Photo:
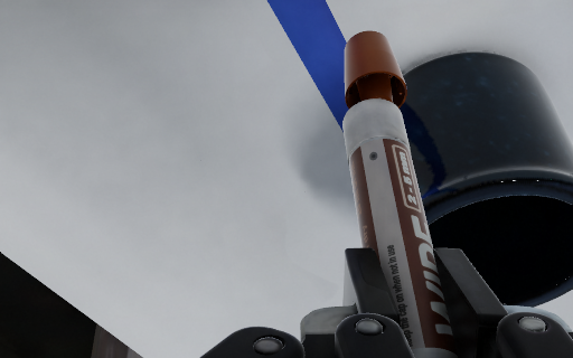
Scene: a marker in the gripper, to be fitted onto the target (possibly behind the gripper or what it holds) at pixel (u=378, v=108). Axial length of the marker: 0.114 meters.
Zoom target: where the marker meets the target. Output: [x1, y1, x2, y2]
[290, 70, 430, 210]
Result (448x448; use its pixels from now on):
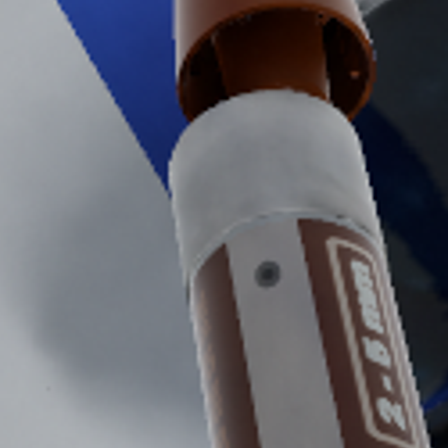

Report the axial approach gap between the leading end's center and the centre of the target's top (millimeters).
0

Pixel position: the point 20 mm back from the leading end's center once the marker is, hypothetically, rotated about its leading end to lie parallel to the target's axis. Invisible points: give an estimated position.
(292, 319)

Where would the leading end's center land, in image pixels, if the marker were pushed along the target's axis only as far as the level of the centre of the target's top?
(263, 159)

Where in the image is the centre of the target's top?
(284, 121)

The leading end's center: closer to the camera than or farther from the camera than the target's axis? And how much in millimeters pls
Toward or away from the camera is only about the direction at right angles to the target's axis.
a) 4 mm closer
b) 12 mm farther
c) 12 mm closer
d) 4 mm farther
d

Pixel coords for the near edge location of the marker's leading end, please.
(249, 90)

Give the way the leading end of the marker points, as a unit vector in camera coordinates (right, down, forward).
[-0.04, -0.72, 0.70]

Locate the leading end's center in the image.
(264, 163)

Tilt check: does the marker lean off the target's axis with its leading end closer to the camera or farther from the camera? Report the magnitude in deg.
1° farther
